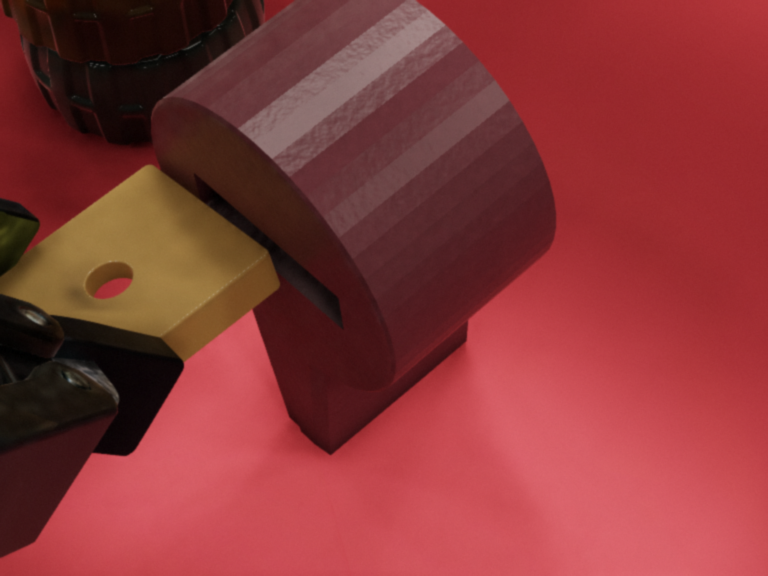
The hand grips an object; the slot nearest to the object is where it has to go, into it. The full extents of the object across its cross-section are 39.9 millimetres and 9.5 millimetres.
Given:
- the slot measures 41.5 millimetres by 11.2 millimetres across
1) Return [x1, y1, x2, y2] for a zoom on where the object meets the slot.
[20, 0, 450, 430]
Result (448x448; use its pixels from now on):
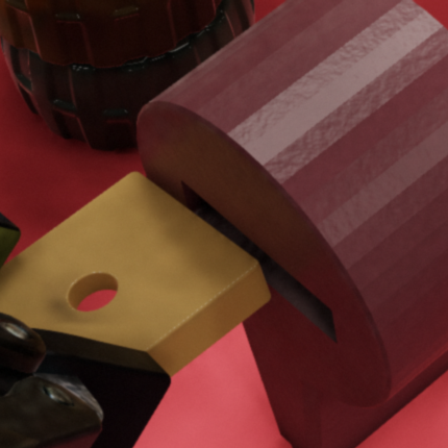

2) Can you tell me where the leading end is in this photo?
[203, 231]

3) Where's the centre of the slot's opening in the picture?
[257, 260]

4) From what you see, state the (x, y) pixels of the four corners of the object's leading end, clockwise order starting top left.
[134, 168], [262, 262], [274, 297], [149, 202]

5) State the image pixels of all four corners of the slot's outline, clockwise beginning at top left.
[180, 179], [331, 310], [337, 344], [189, 214]

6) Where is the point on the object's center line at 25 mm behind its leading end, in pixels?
[98, 310]

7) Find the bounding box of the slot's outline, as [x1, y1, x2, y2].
[180, 179, 337, 344]

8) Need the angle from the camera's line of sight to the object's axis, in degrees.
73°

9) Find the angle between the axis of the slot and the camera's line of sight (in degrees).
72°

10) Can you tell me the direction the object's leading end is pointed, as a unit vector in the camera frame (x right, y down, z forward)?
[0.74, -0.59, 0.33]

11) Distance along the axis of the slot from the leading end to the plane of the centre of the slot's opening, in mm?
1.6 mm

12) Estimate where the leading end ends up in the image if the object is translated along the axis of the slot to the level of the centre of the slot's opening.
[209, 226]

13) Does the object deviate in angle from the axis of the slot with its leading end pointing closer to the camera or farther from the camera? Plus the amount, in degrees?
0°

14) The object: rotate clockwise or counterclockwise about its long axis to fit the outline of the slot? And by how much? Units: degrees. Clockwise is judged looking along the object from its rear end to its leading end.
Clockwise, 12°

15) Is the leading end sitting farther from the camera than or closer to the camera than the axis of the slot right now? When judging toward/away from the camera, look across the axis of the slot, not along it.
Farther

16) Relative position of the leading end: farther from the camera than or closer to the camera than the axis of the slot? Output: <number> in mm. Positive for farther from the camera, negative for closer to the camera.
10.4

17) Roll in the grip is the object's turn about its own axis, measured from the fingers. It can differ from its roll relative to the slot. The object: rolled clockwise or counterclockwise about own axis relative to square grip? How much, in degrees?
Counterclockwise, 10°

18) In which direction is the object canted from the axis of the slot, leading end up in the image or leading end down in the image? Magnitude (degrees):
Down, 1°
